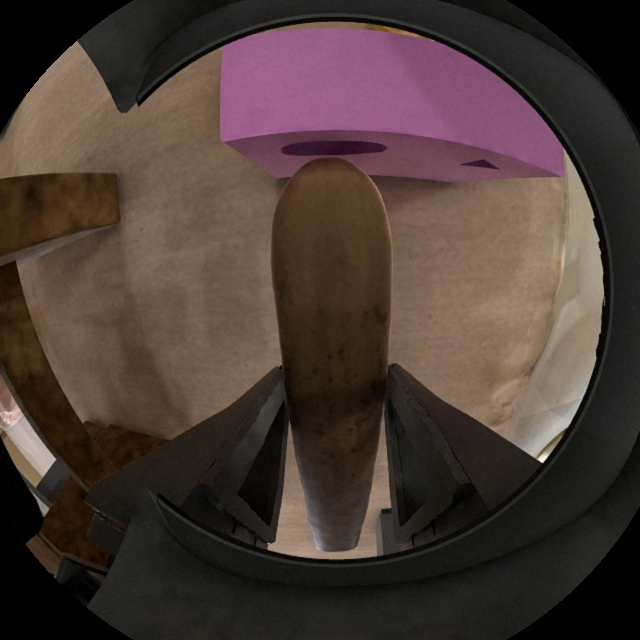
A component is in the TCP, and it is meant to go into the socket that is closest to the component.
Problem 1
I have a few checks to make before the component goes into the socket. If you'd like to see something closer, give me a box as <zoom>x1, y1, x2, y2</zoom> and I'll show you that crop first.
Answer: <zoom>130, 130, 500, 500</zoom>
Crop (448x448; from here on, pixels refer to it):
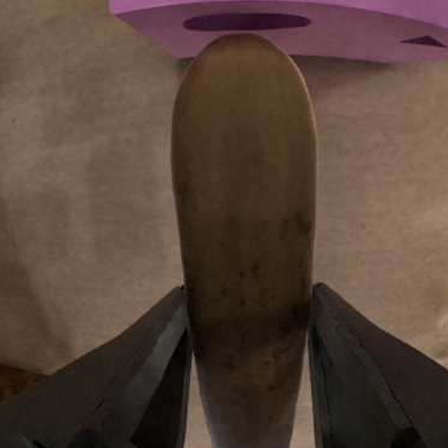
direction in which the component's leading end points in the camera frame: [-0.04, -0.93, -0.36]
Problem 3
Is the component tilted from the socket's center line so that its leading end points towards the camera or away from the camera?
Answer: away
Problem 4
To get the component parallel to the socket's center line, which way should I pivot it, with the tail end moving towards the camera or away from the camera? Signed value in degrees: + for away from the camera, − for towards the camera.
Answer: +3
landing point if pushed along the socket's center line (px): (238, 21)
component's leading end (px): (239, 33)
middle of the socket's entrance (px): (246, 22)
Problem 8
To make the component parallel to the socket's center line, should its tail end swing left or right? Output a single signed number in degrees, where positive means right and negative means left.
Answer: 0
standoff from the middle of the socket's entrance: 3 mm
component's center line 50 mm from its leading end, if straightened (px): (245, 218)
